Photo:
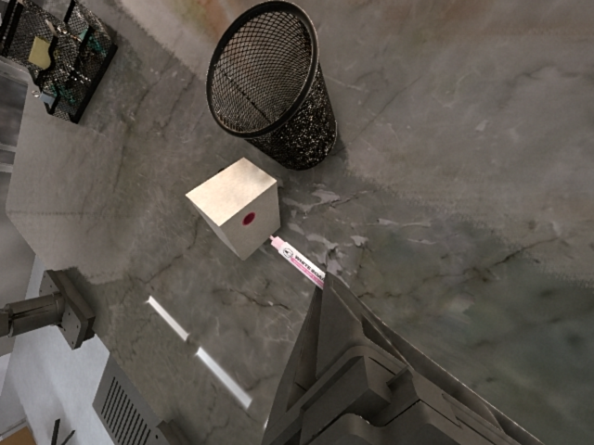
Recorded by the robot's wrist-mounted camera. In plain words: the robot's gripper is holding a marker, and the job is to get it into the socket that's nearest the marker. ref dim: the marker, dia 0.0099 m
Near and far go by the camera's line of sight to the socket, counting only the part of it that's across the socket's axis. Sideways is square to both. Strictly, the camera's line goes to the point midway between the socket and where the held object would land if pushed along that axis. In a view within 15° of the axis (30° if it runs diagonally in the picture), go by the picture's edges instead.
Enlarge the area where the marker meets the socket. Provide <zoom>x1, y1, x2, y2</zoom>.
<zoom>210, 170, 310, 270</zoom>
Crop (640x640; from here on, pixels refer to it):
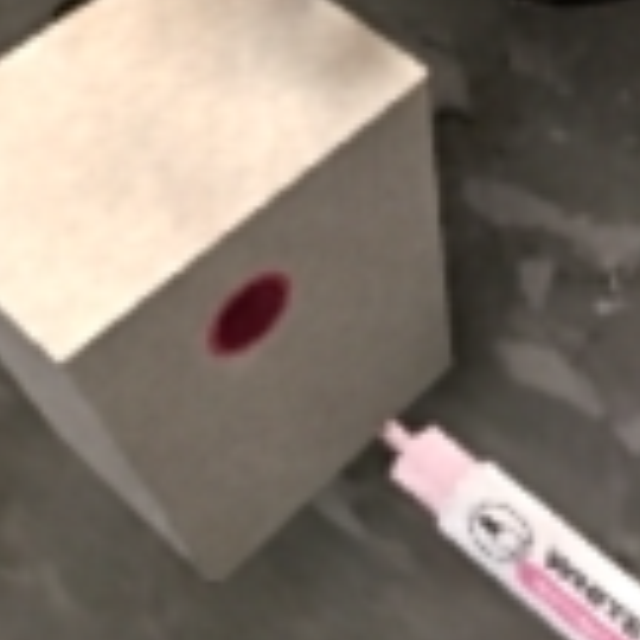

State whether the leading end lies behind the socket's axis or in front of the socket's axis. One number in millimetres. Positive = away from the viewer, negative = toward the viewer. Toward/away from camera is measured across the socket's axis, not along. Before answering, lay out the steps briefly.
Leading end at (380, 423), socket at (250, 314)
Gap along the axis ≈ 25.2 mm
Pushed straight in, it lands at (246, 309)
Its miss has a component of 6.3 px toward the viewer
Scale that way ≈ 3.84 px/mm
Offset = 6.3 / 3.84 = 1.6 mm
Answer: -1.6
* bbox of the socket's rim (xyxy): [215, 279, 283, 349]
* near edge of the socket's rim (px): (233, 300)
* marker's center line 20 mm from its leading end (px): (498, 522)
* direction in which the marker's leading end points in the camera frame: [-0.76, -0.58, 0.29]
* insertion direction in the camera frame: [-0.76, -0.58, 0.31]
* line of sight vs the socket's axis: 60°
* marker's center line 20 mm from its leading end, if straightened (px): (497, 523)
